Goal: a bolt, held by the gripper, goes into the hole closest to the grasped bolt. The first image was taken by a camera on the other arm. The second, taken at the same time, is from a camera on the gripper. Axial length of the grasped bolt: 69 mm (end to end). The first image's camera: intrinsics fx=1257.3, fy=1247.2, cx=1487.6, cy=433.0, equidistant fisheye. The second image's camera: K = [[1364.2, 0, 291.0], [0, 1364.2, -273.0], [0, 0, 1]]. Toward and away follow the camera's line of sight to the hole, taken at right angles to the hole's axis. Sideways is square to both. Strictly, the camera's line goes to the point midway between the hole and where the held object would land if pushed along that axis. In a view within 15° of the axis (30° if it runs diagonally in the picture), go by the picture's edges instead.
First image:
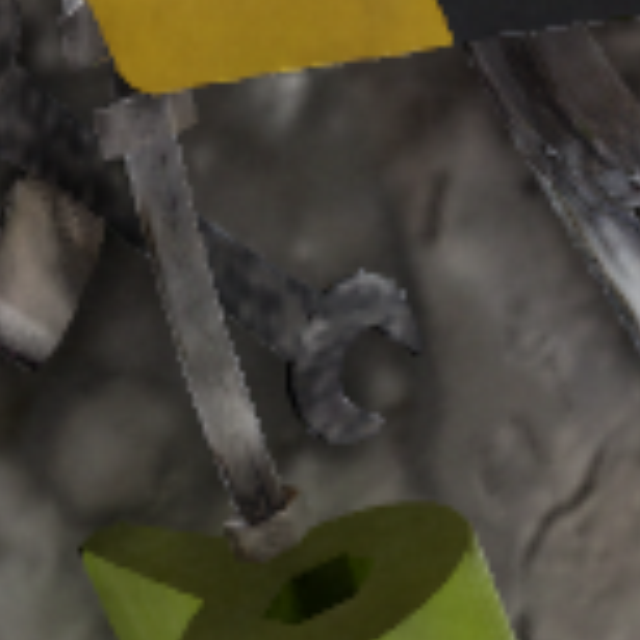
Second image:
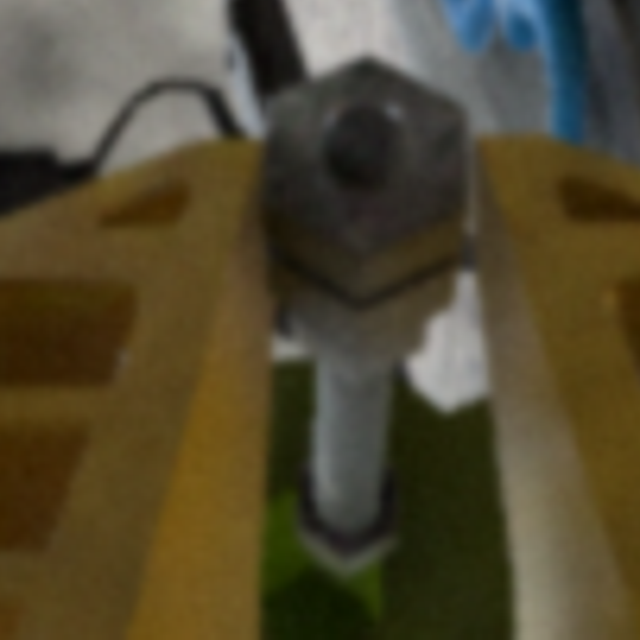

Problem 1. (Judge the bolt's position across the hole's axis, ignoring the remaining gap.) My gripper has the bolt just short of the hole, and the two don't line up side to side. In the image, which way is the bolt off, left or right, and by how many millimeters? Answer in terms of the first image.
Left, 2.9 mm

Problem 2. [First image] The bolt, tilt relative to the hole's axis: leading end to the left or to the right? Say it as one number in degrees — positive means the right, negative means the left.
1

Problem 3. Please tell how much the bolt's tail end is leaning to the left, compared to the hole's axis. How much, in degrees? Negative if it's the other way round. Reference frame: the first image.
1

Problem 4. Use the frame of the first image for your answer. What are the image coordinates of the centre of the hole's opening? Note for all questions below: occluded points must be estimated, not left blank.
(319, 588)

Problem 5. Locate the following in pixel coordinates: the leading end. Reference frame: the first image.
(274, 539)

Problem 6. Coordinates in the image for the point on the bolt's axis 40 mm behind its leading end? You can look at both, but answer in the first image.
(159, 185)

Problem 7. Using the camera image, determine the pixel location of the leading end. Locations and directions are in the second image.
(347, 512)

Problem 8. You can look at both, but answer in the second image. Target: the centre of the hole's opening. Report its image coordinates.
(312, 564)

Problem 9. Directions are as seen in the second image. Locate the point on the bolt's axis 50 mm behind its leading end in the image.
(358, 272)

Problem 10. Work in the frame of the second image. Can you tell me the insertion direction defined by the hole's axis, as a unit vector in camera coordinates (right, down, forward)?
[0.01, 0.72, 0.69]

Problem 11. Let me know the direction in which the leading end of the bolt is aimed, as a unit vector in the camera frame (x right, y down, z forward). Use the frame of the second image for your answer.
[0.01, 0.74, 0.68]

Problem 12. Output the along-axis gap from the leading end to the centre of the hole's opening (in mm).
6.1 mm

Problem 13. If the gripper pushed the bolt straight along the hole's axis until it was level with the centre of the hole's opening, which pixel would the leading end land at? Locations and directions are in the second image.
(346, 532)

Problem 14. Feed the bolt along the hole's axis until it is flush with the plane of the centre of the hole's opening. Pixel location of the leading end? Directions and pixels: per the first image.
(294, 588)

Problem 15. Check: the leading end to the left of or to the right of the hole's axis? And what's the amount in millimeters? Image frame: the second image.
right, 3.3 mm

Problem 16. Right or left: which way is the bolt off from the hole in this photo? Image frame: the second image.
It's off to the right.
